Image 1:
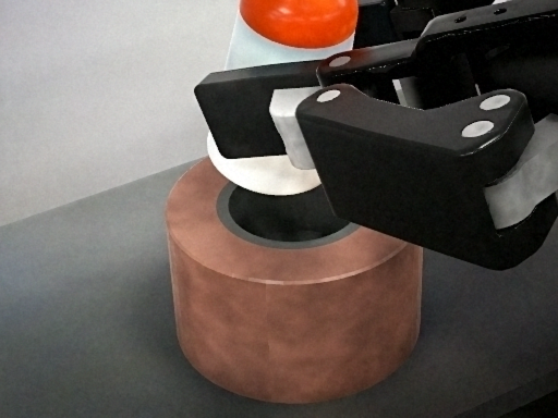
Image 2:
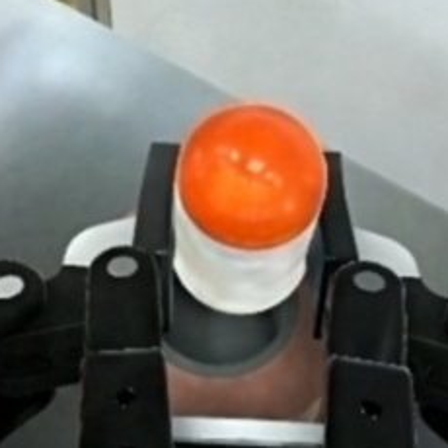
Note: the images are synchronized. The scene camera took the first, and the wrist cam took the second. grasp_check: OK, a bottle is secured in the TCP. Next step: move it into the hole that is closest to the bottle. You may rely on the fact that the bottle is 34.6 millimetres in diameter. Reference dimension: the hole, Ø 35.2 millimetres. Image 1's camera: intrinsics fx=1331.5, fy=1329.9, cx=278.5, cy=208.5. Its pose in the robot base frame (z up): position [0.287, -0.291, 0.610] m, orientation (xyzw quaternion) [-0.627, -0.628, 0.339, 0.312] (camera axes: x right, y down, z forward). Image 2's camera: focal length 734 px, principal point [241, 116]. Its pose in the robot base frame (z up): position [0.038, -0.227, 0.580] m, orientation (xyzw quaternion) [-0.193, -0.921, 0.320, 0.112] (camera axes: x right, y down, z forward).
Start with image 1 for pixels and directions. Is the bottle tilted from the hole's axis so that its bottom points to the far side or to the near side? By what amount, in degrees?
Far side, 7°
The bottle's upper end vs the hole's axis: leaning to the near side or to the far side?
Near side
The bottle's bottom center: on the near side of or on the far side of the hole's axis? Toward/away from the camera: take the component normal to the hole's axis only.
Far side
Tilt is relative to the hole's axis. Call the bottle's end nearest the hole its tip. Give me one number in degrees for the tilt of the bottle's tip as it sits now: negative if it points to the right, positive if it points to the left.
+11°
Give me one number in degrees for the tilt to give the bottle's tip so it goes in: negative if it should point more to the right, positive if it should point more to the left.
-11°
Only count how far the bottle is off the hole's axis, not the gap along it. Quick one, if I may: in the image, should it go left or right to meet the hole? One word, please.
right
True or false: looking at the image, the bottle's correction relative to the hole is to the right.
True
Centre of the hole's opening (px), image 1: [294, 202]
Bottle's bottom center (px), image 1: [270, 155]
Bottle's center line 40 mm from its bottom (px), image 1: [294, 33]
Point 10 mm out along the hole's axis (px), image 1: [293, 171]
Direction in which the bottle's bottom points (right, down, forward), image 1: [-0.15, 0.73, 0.67]
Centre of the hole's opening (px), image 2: [218, 296]
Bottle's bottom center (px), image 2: [239, 246]
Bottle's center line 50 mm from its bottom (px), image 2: [253, 170]
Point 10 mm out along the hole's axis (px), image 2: [220, 278]
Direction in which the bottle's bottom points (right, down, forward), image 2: [-0.05, 0.45, 0.89]
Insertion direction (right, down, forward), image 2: [-0.08, 0.63, 0.77]
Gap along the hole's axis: 10 mm
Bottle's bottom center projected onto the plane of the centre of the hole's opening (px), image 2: [236, 264]
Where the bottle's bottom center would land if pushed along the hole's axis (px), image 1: [271, 185]
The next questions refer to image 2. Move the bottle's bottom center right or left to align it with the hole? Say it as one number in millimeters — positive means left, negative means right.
4
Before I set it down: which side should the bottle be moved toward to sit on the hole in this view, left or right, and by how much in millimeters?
Left, 4 millimeters
